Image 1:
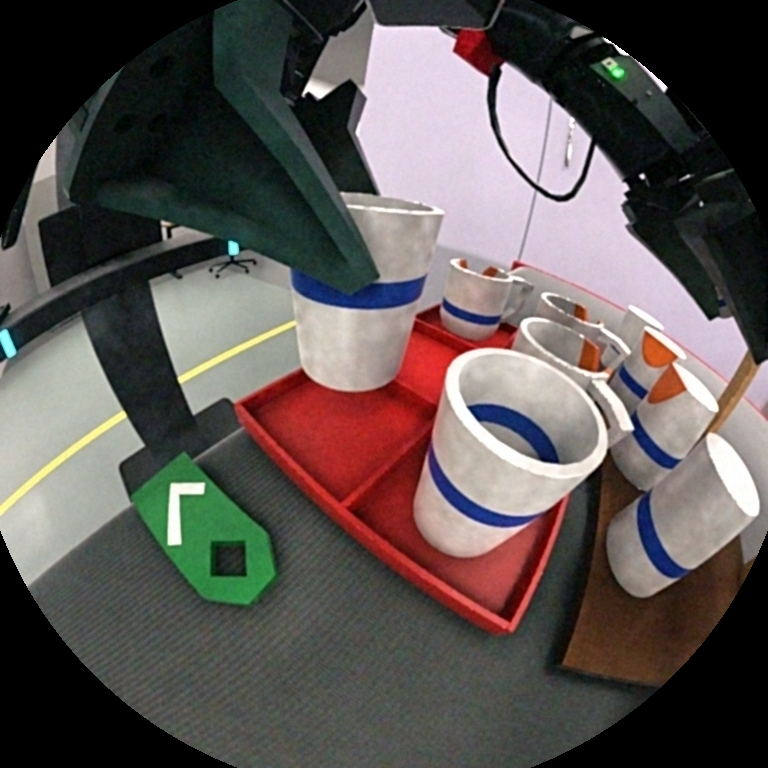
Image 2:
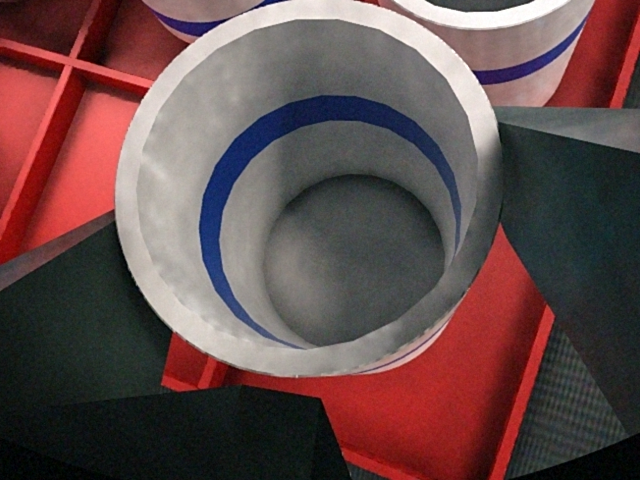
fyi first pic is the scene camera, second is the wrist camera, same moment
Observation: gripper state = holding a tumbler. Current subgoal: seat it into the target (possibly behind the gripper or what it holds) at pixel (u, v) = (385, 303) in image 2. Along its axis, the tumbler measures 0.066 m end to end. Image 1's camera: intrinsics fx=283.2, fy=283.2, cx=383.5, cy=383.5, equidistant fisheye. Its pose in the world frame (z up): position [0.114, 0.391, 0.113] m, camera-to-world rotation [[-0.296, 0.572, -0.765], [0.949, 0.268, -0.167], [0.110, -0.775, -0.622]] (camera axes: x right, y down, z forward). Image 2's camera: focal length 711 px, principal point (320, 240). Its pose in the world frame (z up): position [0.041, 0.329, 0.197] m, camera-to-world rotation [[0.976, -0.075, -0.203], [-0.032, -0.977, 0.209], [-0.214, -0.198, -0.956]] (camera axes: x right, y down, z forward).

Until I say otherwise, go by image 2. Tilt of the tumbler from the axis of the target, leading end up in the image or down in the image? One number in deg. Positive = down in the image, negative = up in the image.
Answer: 2
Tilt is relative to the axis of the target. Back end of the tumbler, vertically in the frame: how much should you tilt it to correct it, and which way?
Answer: 2°, down
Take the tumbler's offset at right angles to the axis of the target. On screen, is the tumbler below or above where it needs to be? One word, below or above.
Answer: above
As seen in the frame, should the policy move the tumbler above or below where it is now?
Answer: Below
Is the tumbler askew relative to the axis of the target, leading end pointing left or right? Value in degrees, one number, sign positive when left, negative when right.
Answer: 3
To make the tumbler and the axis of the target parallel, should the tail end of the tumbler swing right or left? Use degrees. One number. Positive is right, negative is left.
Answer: -3
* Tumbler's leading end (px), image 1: (351, 356)
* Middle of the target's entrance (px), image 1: (340, 407)
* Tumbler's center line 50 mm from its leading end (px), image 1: (361, 243)
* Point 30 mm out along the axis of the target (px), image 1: (342, 357)
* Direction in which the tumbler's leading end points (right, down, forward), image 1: [-0.13, 0.74, 0.66]
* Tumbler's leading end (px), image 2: (358, 272)
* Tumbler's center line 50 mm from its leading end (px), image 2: (321, 208)
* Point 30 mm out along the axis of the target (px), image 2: (367, 288)
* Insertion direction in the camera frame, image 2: [0.21, 0.20, 0.96]
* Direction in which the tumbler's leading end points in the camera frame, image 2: [0.17, 0.24, 0.96]
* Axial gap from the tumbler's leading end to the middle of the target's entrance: 30.2 mm
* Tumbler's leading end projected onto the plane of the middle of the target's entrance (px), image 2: (377, 290)
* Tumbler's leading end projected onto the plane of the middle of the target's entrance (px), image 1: (348, 406)
